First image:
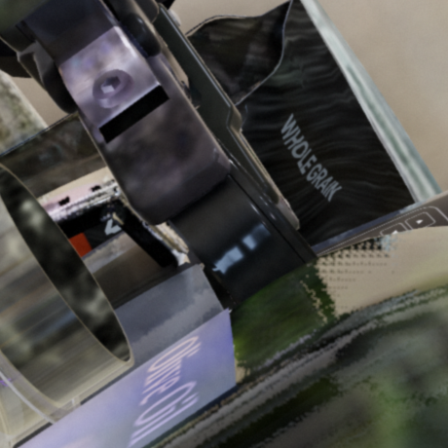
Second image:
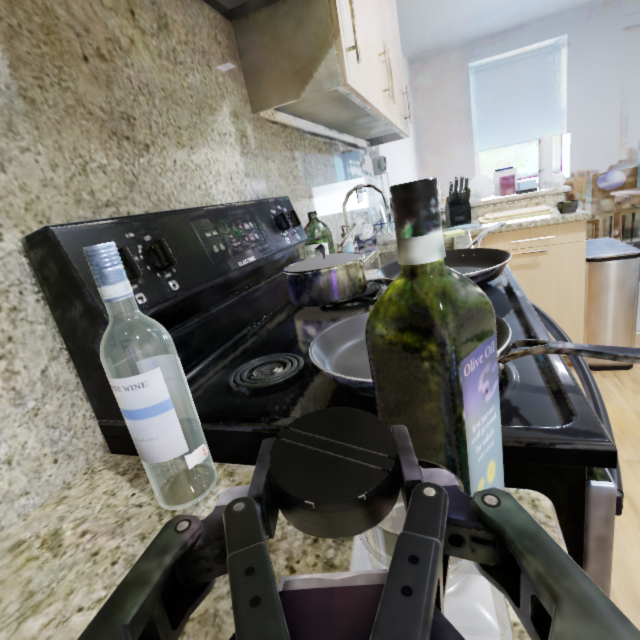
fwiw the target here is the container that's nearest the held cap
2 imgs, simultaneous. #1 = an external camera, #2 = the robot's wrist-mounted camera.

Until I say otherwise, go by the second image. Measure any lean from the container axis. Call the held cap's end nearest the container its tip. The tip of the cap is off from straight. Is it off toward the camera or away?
away

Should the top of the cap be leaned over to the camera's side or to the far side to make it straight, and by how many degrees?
To the far side, 6.7 degrees.

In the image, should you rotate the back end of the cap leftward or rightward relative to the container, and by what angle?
Leftward, 2.7°

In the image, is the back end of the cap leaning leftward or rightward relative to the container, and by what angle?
Rightward, 2.7°

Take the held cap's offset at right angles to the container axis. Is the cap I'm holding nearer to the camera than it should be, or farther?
It's nearer than it should be.

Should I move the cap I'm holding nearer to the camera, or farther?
I should move it farther.
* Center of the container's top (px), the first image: (63,263)
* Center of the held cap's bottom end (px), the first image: (197,251)
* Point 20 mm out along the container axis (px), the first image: (144,209)
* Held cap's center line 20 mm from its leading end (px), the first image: (263,196)
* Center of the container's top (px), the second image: (410,493)
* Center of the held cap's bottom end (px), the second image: (337,480)
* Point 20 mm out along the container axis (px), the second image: (405,459)
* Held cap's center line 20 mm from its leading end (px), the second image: (331,447)
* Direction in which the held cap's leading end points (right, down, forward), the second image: [0.14, 0.90, 0.41]
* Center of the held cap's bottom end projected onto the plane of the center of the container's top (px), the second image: (345,518)
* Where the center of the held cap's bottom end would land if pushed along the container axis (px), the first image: (118,304)
